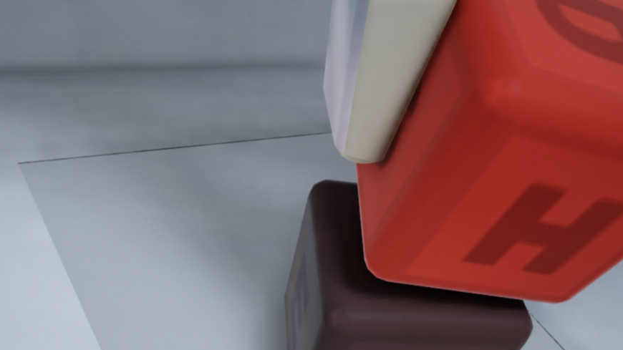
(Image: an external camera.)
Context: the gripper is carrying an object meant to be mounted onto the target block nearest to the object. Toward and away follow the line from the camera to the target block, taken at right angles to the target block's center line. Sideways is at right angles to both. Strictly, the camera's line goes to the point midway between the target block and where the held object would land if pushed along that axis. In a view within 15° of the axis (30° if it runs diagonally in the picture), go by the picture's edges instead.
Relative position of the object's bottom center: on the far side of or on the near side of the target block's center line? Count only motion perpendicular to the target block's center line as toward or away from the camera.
Far side
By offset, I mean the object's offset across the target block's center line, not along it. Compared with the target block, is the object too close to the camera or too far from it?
Too far
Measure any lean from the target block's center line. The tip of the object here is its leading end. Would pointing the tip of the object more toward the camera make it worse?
No
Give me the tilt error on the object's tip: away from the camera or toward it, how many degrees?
Away from the camera, 7°
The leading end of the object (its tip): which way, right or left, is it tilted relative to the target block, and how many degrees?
Left, 9°
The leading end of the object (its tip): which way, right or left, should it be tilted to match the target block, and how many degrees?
Right, 9°
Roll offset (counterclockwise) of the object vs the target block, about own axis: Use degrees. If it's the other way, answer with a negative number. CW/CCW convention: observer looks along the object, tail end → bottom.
-1
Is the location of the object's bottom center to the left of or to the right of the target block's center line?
Right
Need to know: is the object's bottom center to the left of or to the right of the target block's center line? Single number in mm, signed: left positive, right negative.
-2.2
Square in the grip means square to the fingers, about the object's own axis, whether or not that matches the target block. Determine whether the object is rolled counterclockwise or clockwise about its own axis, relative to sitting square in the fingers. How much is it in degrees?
Clockwise, 1 degree
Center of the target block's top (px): (419, 243)
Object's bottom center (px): (450, 209)
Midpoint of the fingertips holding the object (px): (473, 157)
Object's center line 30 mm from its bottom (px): (569, 56)
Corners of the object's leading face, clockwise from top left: (348, 117), (512, 157), (560, 310), (362, 283)
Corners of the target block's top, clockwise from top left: (316, 173), (478, 194), (539, 324), (335, 314)
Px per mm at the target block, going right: 6.0
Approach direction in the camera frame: [-0.26, 0.70, 0.66]
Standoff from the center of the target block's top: 6.3 mm
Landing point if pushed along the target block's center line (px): (436, 238)
